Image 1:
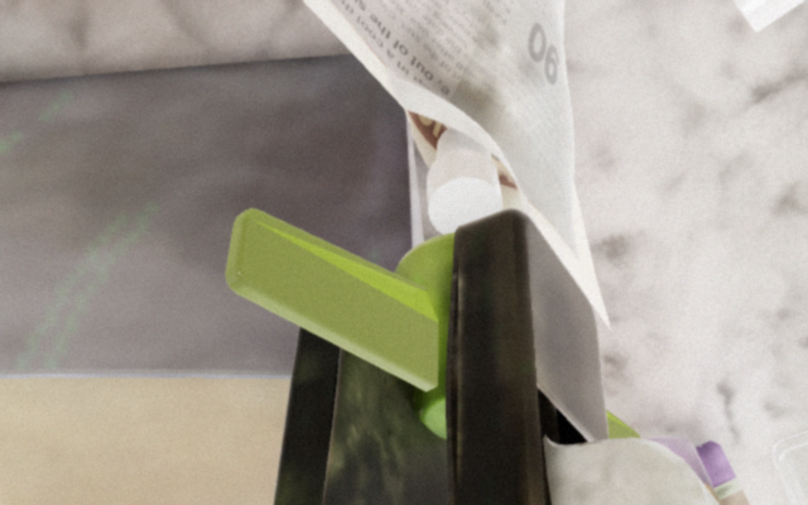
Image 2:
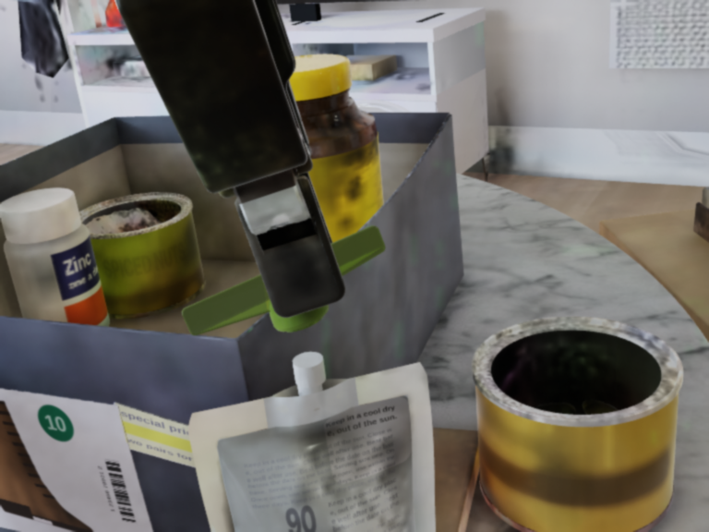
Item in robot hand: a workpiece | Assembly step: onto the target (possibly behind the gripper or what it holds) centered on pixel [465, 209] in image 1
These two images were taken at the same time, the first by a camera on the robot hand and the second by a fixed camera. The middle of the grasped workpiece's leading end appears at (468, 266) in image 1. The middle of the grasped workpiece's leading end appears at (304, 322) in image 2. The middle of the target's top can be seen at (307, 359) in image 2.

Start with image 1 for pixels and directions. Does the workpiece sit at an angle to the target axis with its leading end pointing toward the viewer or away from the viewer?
Toward

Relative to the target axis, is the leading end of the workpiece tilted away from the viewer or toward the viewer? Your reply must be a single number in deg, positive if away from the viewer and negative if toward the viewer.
-17

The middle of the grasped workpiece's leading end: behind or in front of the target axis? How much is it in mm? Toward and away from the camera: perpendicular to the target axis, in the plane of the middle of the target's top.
0 mm

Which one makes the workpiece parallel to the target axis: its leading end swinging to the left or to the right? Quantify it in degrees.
Left, 3 degrees

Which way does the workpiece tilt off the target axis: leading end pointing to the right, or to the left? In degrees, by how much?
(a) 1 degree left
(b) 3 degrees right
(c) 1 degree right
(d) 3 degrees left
b

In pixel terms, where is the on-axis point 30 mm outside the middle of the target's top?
(480, 365)

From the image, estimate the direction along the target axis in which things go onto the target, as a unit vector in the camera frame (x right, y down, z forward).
[0.00, -0.58, 0.81]

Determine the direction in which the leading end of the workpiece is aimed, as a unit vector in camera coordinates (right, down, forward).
[0.02, -0.80, 0.61]

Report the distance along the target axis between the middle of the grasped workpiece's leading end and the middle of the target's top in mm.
13 mm

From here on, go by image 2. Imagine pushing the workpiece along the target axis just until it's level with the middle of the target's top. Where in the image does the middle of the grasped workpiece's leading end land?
(309, 359)

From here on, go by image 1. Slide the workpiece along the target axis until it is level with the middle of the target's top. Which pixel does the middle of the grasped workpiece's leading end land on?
(463, 206)

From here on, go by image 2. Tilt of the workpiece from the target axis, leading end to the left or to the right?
Right

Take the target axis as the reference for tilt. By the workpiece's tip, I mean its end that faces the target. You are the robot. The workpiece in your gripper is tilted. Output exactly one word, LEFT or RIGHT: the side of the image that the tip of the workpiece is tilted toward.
RIGHT
